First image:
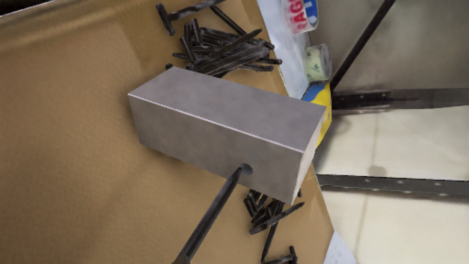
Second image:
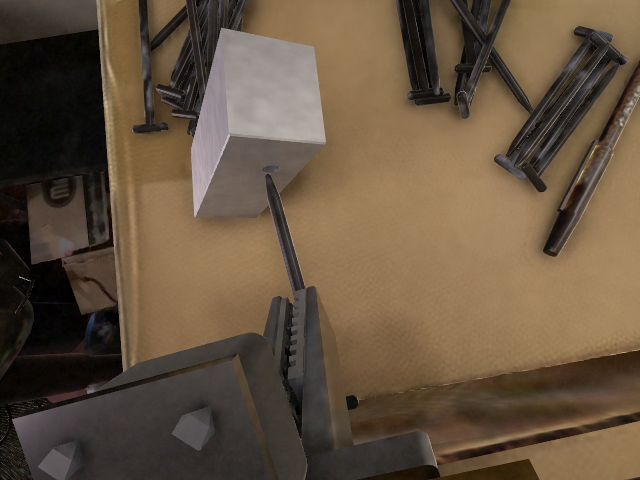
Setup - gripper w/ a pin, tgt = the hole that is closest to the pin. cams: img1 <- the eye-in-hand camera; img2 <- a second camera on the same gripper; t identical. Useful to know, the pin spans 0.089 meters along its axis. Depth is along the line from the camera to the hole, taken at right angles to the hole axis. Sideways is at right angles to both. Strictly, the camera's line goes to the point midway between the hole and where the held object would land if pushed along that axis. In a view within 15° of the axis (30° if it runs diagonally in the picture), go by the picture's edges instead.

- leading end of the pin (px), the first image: [241, 167]
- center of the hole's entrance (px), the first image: [246, 169]
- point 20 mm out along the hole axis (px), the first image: [224, 200]
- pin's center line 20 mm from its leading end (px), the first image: [218, 204]
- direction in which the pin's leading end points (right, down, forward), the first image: [0.48, -0.67, 0.57]
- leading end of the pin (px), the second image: [267, 174]
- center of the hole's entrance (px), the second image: [271, 169]
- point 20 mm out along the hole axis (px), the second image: [276, 221]
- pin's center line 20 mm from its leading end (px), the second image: [281, 225]
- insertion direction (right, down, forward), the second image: [-0.11, -0.97, 0.20]
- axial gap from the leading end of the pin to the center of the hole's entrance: 1.3 mm
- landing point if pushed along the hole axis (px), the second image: [267, 171]
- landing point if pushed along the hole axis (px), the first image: [242, 165]
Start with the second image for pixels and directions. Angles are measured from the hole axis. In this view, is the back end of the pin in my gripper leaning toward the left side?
No
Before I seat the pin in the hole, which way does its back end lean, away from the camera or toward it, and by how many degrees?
Away from the camera, by 5 degrees.
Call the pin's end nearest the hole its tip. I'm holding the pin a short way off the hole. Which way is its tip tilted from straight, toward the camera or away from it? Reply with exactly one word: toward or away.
toward
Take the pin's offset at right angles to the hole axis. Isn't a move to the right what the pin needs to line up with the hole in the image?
Yes
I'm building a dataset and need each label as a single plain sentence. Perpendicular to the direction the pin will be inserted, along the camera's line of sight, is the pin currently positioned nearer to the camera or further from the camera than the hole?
It is positioned further from the camera.
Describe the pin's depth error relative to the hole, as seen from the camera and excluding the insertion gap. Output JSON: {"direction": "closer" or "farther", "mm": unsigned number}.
{"direction": "farther", "mm": 1.5}
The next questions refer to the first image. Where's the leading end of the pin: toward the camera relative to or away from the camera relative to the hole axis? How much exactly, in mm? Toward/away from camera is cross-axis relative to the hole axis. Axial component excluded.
0.3 mm toward
